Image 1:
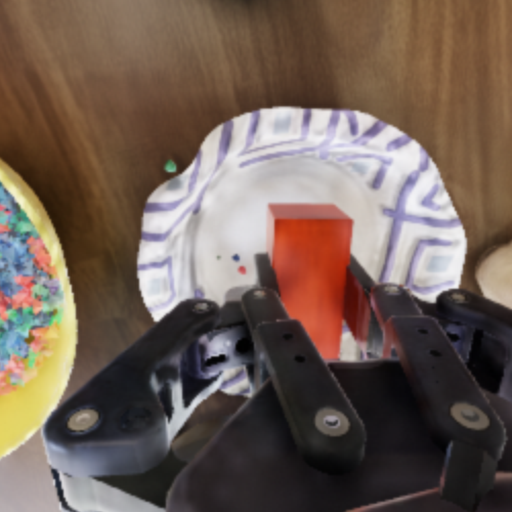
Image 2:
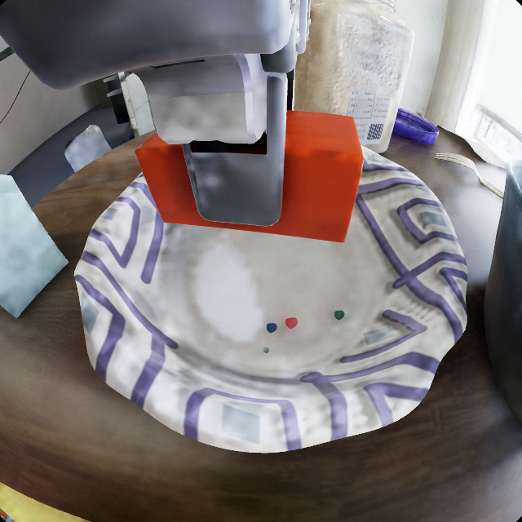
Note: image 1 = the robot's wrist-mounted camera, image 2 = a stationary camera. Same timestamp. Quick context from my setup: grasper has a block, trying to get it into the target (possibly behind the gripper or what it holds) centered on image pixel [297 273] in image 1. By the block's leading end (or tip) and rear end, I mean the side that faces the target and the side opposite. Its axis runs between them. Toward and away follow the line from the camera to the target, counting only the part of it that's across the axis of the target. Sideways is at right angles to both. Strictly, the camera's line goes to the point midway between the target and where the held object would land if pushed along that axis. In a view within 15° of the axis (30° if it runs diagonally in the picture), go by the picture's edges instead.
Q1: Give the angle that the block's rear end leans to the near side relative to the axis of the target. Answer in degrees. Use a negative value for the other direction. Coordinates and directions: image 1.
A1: +3
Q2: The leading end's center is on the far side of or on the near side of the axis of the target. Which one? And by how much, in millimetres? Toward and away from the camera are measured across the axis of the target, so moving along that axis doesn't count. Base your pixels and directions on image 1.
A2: near side, 6 mm
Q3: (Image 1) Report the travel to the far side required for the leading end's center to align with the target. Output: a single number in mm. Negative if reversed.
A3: +6
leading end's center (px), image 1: (297, 267)
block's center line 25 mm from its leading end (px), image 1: (307, 290)
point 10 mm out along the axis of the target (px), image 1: (301, 282)
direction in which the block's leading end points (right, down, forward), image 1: [-0.05, -0.31, 0.95]
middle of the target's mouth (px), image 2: (272, 213)
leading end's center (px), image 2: (256, 202)
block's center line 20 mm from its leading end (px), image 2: (251, 149)
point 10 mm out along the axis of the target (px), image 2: (273, 190)
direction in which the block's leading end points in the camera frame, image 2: [0.06, 0.62, 0.78]
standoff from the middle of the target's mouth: 5 mm
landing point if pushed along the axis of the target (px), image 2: (257, 214)
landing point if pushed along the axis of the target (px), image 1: (295, 262)
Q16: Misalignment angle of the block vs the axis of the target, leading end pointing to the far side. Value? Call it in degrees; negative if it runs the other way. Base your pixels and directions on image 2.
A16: 0
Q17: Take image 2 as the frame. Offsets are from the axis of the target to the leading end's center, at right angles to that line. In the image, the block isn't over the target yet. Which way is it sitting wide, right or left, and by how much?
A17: Left, 6 mm
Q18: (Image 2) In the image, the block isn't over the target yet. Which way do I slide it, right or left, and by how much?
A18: Right, 6 mm
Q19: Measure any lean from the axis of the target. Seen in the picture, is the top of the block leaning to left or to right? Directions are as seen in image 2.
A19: left
